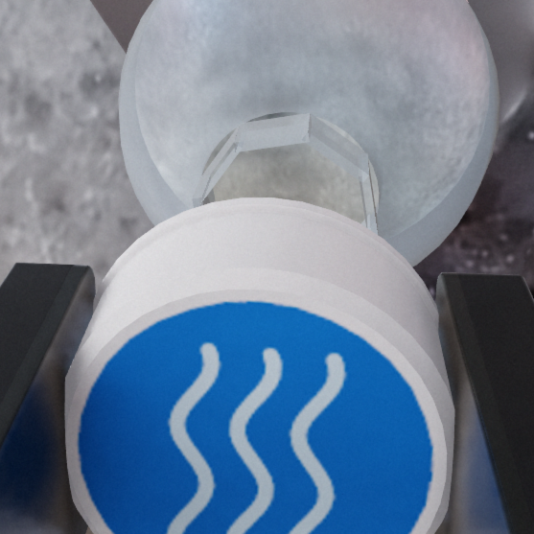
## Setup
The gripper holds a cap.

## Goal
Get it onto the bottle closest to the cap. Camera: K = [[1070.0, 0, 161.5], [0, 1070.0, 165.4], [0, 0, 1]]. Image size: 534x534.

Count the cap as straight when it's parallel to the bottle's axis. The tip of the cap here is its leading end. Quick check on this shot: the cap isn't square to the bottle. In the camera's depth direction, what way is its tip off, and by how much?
Toward the camera, 2°
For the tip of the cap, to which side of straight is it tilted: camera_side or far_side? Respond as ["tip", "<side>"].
["tip", "camera_side"]
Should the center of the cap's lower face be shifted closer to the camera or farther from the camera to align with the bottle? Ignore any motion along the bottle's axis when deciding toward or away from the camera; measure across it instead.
farther
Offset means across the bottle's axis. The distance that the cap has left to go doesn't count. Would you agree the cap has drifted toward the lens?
Yes
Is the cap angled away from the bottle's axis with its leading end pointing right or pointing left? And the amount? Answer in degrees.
2 degrees left
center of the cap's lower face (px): x=261, y=366
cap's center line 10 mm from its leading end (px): x=256, y=430
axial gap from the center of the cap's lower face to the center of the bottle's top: 55.0 mm
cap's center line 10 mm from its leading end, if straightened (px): x=252, y=426
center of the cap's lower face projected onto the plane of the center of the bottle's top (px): x=290, y=175
